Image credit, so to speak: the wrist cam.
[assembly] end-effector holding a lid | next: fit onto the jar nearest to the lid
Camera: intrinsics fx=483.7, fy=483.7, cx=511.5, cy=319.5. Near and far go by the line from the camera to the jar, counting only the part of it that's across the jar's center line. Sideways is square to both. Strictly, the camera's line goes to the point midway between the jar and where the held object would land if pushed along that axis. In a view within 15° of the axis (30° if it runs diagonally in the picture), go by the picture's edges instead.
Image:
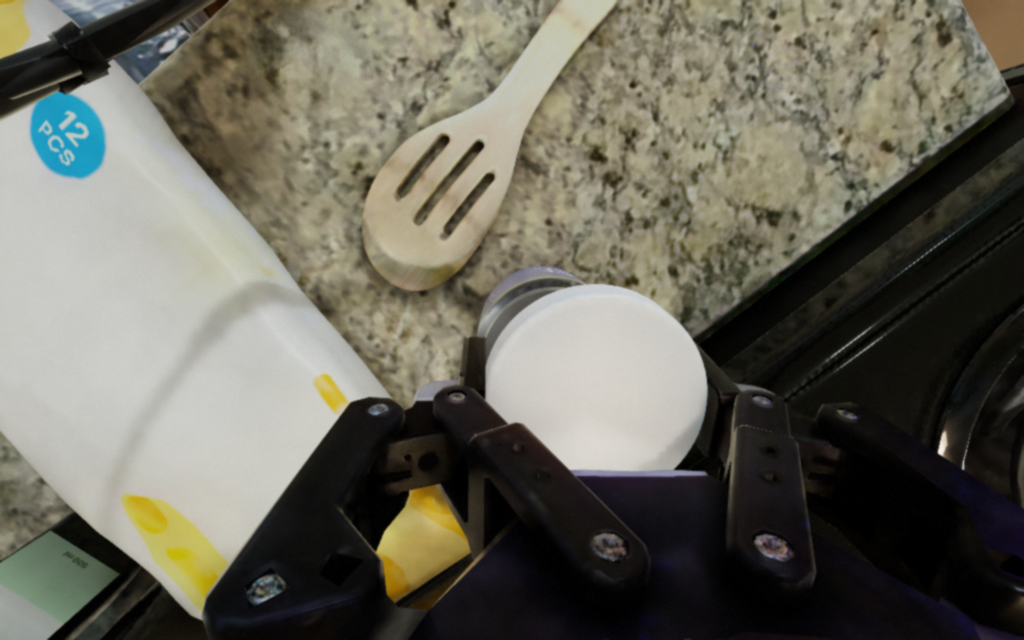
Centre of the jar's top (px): [556, 366]
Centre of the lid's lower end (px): [589, 390]
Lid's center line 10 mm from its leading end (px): [597, 404]
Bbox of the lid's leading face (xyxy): [482, 283, 693, 484]
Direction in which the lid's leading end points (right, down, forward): [-0.06, -0.26, 0.96]
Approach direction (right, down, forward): [-0.04, -0.18, 0.98]
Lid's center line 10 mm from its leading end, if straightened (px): [596, 401]
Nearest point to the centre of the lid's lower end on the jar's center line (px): [572, 399]
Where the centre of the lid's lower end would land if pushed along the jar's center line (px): [570, 359]
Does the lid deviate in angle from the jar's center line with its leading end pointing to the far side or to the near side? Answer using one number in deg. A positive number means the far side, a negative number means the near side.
-5
